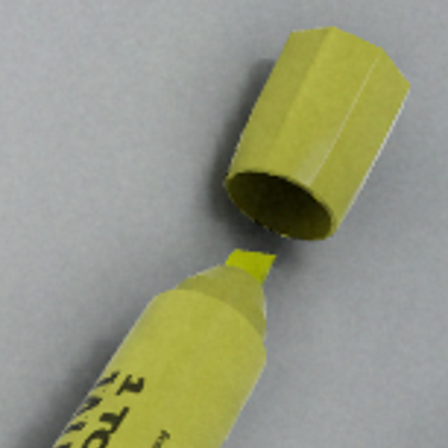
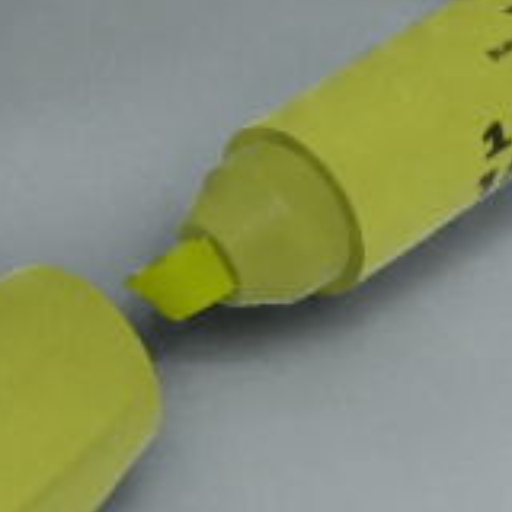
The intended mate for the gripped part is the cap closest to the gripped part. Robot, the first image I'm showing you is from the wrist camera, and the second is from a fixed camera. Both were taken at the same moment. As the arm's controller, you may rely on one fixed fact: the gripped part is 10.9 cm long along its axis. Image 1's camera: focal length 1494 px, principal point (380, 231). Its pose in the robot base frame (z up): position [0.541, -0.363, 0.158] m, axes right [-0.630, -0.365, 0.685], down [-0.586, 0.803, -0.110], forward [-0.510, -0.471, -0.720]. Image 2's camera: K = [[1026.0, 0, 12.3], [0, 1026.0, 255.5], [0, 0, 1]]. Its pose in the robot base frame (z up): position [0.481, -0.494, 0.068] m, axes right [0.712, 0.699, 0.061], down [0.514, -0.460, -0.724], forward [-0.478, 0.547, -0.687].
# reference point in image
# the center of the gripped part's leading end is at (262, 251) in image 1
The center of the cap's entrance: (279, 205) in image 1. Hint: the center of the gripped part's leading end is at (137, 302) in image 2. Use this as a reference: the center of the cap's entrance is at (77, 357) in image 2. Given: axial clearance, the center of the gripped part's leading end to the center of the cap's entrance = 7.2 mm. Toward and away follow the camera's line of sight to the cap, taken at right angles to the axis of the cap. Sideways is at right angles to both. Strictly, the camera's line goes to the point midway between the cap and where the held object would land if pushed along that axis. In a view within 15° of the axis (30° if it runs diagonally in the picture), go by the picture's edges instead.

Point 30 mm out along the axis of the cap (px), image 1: (181, 403)
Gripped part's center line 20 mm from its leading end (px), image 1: (195, 363)
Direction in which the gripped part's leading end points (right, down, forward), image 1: [0.34, -0.65, 0.67]
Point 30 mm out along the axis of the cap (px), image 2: (297, 187)
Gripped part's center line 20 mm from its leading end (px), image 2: (320, 184)
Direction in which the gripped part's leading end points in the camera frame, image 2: [-0.81, 0.48, -0.32]
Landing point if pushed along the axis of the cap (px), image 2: (75, 349)
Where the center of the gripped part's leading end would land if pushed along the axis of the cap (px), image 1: (284, 206)
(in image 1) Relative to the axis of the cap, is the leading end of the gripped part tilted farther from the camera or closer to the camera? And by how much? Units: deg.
14.1° farther
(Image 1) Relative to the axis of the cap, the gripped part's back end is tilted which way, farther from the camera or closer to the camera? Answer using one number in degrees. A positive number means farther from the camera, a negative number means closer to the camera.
-14.1
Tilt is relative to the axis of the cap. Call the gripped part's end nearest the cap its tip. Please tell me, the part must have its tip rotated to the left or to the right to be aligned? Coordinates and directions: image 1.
To the left.
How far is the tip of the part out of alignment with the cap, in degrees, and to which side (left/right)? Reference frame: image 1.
3.4 degrees, right
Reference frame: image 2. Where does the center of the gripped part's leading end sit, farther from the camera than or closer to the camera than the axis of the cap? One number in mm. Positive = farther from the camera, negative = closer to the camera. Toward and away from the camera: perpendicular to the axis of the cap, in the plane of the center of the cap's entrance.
0
